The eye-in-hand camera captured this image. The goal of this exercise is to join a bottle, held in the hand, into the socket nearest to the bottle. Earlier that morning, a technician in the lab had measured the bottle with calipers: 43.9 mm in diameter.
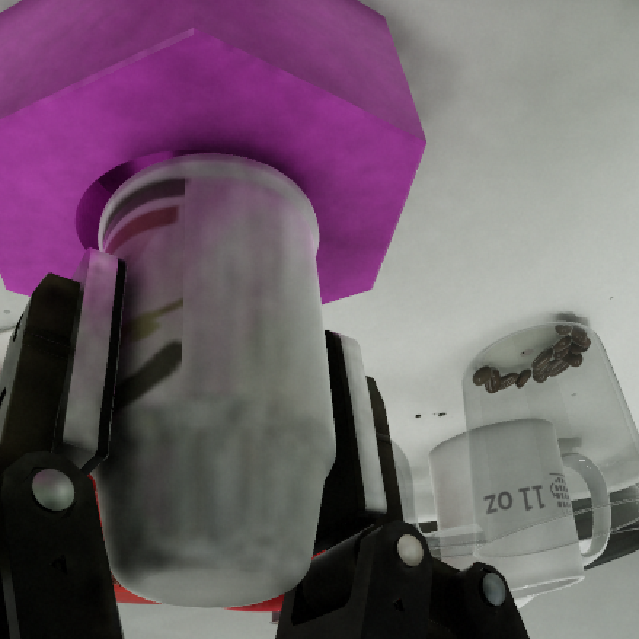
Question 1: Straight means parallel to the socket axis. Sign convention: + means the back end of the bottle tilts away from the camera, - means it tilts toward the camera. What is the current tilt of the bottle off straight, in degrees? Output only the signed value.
-8.9

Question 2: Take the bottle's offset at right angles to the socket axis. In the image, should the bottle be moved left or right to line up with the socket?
Left

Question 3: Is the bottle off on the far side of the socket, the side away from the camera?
No

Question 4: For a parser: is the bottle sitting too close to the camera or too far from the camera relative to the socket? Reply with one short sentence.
It is too close to the camera.

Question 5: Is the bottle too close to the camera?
Yes.
